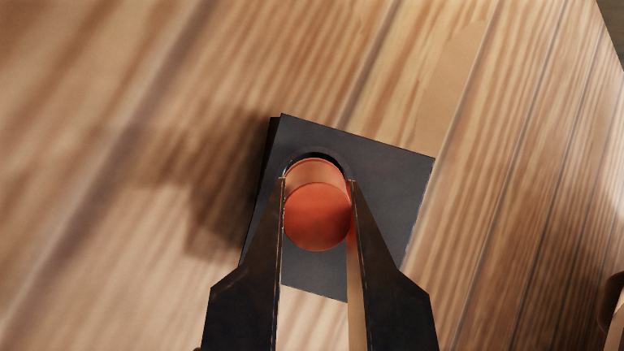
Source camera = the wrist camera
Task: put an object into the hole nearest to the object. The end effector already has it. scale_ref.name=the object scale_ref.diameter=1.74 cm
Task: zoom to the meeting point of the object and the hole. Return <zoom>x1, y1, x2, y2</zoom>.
<zoom>230, 110, 380, 260</zoom>
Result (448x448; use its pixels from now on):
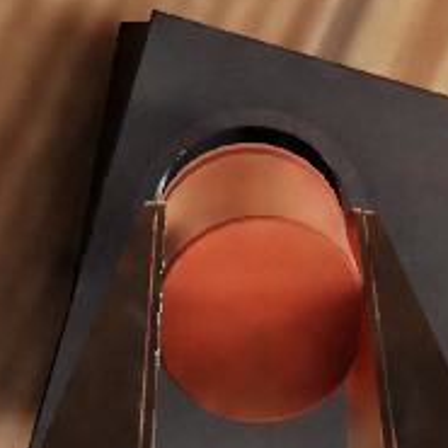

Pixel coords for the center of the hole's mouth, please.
(251, 227)

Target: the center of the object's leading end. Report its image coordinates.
(248, 236)

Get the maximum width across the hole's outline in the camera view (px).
204 px

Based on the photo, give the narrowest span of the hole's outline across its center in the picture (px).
200 px

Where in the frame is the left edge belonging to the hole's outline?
(149, 227)

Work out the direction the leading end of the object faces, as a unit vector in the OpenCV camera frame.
[-0.03, -0.24, 0.97]

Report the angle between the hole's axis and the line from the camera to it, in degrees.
6°

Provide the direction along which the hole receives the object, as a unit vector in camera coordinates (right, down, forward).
[0.00, -0.08, 1.00]

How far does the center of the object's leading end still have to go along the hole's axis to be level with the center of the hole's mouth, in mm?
Can't tell exactly from nearly end-on: about 1 to 15 mm. A side view would help.

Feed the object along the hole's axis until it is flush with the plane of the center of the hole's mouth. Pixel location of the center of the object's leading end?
(248, 226)

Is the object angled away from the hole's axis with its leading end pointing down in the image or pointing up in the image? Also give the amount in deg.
up, 10°

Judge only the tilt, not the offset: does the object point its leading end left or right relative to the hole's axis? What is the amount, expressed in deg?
left, 2°

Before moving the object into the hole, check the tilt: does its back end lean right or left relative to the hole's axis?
right

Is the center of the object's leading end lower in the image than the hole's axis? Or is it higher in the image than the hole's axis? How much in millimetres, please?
higher, 0.1 mm
